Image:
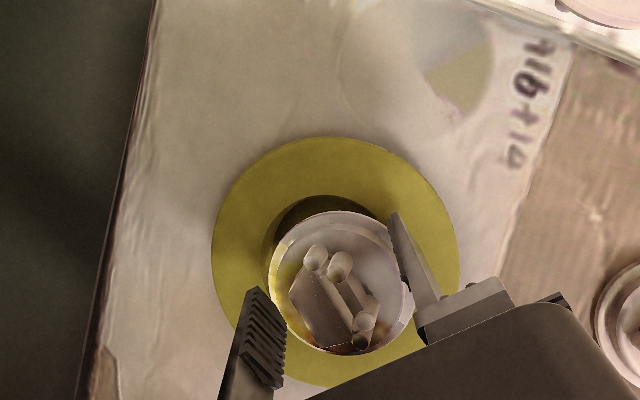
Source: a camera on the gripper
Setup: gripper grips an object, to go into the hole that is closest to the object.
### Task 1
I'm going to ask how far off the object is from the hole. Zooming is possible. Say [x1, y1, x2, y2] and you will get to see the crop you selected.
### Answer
[180, 80, 500, 400]
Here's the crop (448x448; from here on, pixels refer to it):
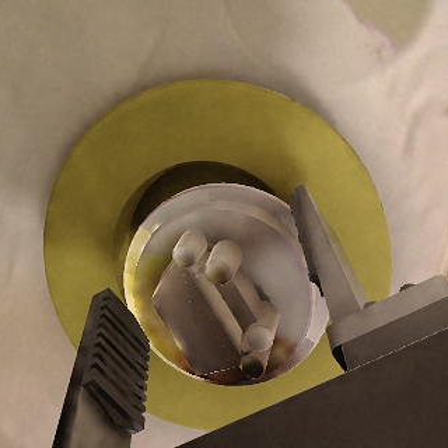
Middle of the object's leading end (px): (226, 283)
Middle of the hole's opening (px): (204, 259)
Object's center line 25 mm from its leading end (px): (213, 315)
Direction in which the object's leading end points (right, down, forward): [0.20, -0.18, 0.96]
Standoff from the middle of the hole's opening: 20 mm
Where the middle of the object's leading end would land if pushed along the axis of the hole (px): (237, 269)
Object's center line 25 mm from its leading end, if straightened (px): (208, 306)

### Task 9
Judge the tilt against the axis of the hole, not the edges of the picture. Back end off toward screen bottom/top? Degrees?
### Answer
Toward screen bottom, 5°

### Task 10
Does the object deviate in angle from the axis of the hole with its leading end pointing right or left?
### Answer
Left

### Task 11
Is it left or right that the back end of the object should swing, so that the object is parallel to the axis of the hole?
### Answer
Left

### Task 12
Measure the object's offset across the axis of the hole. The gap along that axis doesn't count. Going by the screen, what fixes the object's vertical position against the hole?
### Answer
Bring it higher

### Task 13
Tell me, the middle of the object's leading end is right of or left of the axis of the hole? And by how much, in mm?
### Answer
Right, 12 mm
